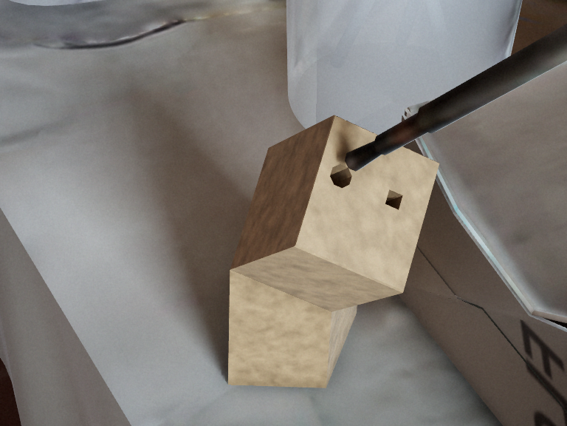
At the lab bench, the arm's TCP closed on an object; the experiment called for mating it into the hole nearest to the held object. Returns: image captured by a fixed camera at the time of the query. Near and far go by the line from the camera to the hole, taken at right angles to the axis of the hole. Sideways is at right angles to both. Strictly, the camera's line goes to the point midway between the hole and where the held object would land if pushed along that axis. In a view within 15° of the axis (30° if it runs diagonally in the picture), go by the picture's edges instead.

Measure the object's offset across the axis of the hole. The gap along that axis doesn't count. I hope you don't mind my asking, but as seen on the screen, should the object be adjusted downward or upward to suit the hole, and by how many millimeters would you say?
Downward, 3 mm
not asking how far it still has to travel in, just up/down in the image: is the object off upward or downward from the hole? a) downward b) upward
b
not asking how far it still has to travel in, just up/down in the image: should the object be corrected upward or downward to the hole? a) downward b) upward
a
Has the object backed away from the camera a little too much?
Yes
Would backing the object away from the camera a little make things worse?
Yes
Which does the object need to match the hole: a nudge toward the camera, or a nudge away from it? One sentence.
It needs a nudge toward the camera.
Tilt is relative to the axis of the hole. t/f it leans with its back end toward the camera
false
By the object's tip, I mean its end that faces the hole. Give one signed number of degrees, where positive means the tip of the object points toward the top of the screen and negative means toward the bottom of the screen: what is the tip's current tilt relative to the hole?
-3
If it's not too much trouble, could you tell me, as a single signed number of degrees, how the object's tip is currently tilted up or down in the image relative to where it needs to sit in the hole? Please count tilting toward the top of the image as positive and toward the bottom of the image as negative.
-3°
